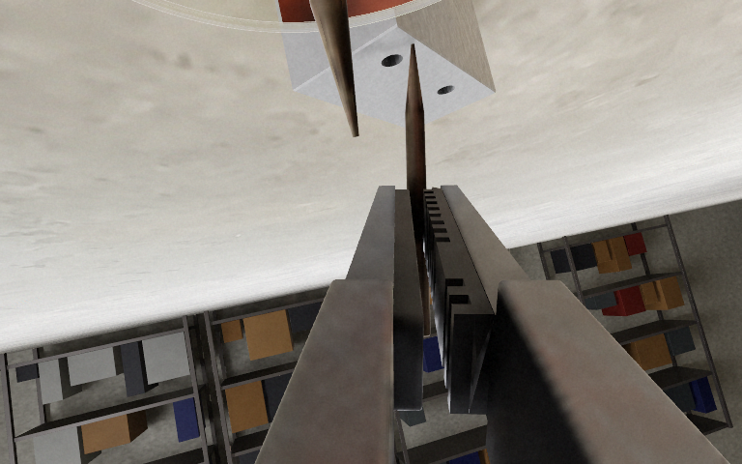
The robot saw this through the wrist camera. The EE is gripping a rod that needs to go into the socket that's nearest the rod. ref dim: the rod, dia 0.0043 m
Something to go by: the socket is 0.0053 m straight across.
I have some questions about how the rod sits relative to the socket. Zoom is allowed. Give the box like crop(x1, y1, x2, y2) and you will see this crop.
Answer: crop(330, 0, 560, 230)
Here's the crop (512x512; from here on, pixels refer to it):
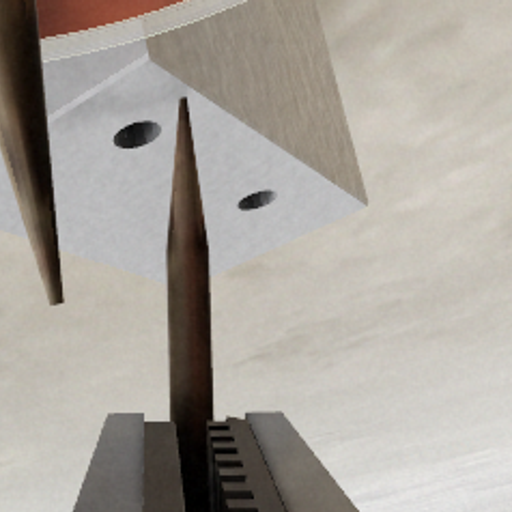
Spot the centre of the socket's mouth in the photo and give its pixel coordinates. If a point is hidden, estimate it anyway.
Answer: (137, 135)
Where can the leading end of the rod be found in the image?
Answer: (183, 99)
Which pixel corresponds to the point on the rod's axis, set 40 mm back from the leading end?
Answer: (193, 489)
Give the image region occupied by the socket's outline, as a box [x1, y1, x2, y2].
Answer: [113, 120, 161, 148]
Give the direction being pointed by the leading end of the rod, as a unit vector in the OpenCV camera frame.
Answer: [-0.02, -1.00, 0.08]
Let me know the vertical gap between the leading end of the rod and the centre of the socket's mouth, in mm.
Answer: 0.4 mm
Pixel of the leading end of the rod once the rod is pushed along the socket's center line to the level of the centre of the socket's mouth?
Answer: (182, 95)
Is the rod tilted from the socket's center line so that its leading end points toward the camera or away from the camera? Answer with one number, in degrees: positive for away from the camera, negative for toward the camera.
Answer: -1
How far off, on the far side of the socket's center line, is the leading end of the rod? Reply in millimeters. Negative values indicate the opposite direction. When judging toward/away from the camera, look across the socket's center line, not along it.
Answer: -5.2
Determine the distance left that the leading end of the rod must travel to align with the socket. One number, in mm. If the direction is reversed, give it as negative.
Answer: 5.5
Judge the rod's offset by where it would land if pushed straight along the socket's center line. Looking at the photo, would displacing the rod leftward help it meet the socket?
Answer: Yes
